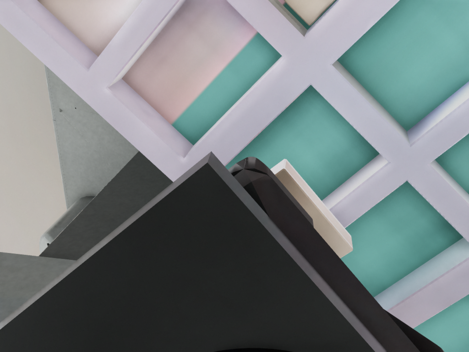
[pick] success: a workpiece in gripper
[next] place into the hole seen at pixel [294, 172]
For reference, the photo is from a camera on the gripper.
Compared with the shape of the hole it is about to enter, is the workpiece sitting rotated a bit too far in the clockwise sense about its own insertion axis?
Yes

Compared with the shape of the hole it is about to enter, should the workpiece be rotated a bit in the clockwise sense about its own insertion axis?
No

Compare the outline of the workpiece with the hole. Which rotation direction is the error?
Clockwise

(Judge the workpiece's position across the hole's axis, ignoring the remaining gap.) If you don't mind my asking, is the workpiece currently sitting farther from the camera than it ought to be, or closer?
farther

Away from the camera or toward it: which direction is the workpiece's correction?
Toward the camera.

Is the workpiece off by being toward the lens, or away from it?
Away from the lens, 19 mm.

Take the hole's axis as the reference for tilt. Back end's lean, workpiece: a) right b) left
a

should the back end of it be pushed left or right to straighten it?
left

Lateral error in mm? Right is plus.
-6 mm

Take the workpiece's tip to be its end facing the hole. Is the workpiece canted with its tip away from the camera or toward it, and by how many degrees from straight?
Tip away from the camera, 3°

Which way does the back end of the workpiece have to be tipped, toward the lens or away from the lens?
Away from the lens
